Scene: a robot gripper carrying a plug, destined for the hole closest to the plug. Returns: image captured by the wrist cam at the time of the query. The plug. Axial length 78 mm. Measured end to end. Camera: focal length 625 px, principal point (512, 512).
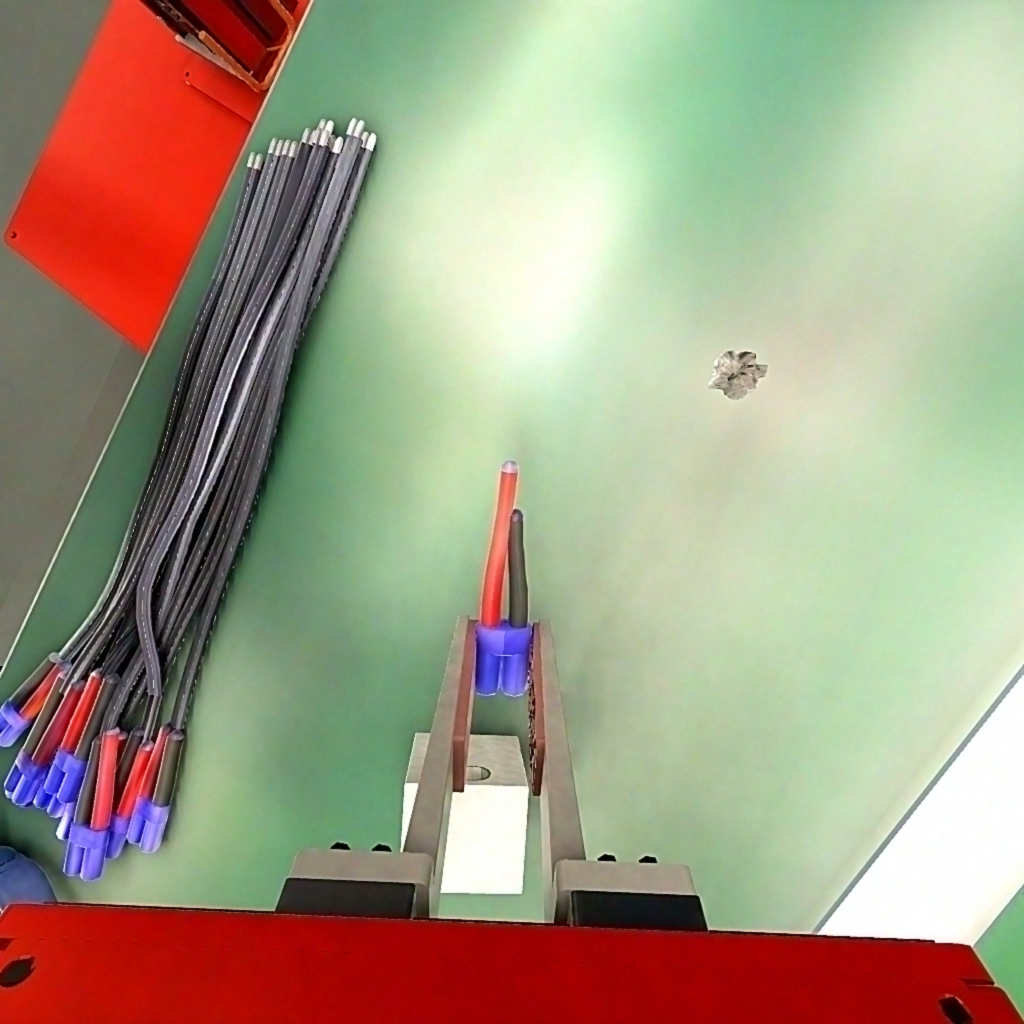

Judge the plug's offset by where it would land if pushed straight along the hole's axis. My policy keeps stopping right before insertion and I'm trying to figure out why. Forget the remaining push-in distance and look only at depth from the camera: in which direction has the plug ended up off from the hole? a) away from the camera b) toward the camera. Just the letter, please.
b

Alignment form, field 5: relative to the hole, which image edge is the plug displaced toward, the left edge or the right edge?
Right edge

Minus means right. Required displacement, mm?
11.6 mm

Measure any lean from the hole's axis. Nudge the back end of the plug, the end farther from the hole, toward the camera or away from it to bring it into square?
Away from it

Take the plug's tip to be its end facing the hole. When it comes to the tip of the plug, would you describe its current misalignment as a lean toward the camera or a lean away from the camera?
Away

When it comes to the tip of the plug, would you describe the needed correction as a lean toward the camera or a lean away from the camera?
Toward
